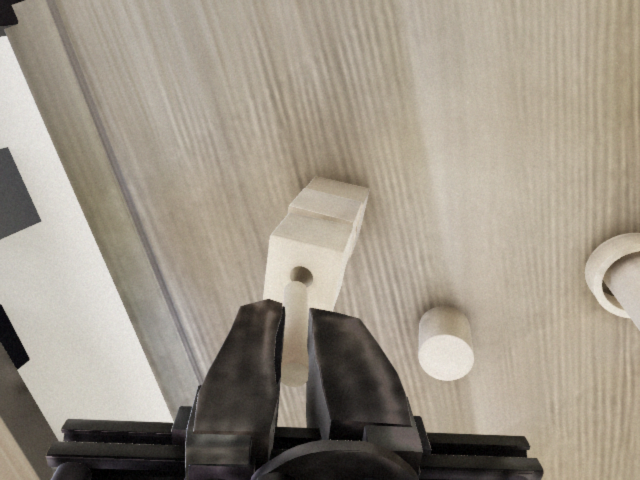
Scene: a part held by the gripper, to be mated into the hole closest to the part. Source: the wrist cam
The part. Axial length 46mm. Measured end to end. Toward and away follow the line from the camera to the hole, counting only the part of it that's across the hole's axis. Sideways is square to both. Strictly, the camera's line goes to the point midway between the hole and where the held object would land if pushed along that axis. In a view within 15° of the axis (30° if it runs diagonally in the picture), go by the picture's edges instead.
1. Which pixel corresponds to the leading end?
(295, 290)

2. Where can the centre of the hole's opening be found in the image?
(301, 277)

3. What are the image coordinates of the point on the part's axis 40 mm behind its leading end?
(294, 360)

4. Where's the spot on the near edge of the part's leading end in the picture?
(300, 281)

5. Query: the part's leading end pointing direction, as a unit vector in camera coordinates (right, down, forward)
[-0.04, -0.40, 0.92]

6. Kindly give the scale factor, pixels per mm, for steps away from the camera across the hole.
2.2

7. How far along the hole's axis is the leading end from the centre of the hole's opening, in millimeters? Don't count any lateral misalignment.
11.2 mm

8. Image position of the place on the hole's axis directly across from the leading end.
(293, 291)

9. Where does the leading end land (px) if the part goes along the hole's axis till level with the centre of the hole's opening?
(303, 276)

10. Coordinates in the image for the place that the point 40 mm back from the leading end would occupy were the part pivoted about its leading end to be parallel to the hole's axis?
(259, 357)

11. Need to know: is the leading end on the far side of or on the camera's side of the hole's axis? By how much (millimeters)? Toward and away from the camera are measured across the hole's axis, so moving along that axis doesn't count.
camera's side, 0.5 mm

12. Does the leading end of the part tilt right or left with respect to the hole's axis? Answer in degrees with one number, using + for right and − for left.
-13

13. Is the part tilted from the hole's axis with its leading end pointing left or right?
left

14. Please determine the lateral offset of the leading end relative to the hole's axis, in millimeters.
0.7 mm
